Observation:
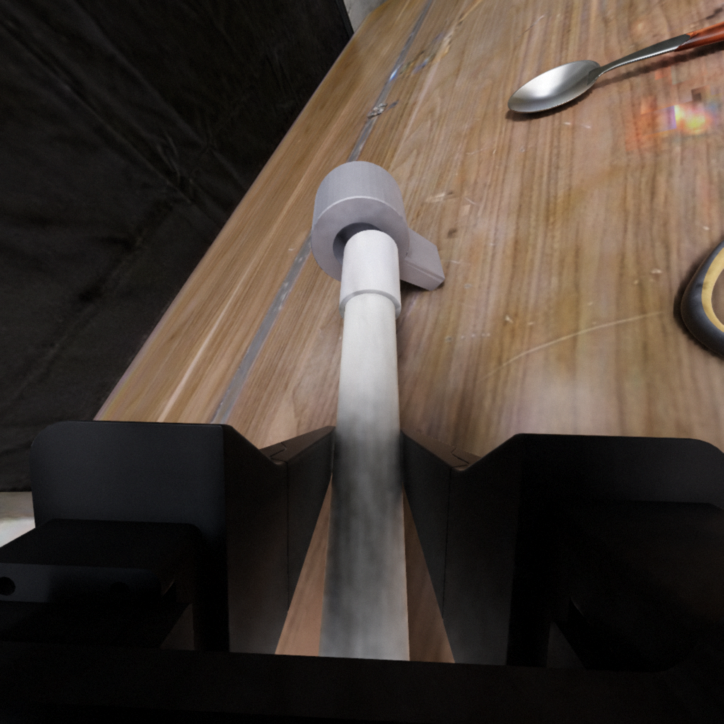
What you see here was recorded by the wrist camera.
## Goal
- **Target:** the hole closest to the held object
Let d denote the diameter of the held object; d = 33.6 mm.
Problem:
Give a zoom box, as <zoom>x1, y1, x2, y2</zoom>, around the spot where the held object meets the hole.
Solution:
<zoom>260, 150, 520, 410</zoom>
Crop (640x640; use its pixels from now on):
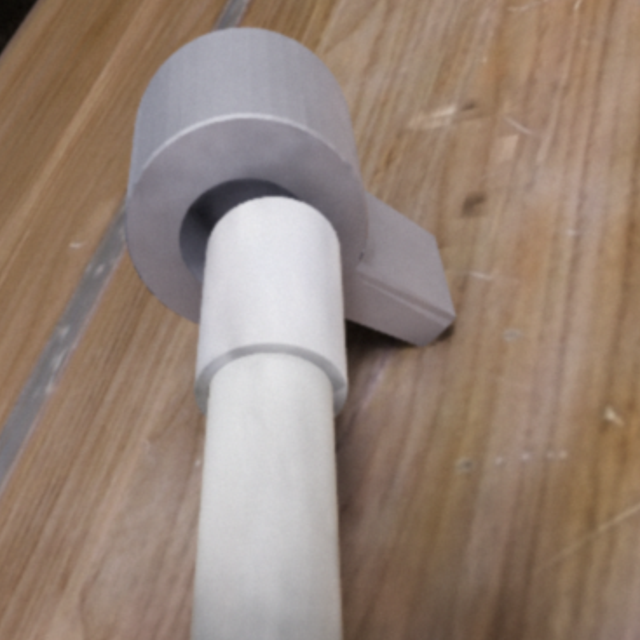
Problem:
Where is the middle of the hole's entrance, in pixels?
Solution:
(247,244)
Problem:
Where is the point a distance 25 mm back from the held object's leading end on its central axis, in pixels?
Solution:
(271,332)
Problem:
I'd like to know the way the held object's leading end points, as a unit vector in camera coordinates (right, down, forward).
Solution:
[0.03, -0.89, 0.45]
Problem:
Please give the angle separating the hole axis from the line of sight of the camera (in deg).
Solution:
37
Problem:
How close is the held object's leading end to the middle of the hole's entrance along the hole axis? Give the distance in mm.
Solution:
6.1 mm
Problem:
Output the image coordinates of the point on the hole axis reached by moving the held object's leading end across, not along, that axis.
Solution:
(247,260)
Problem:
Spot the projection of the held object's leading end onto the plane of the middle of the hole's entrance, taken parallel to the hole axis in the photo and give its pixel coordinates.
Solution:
(271,242)
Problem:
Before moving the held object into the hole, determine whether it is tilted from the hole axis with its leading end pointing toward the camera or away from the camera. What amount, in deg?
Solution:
1° toward
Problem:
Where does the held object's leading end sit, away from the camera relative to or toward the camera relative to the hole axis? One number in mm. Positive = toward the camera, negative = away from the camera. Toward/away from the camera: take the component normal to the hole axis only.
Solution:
0.1
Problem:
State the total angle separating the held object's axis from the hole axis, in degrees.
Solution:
3
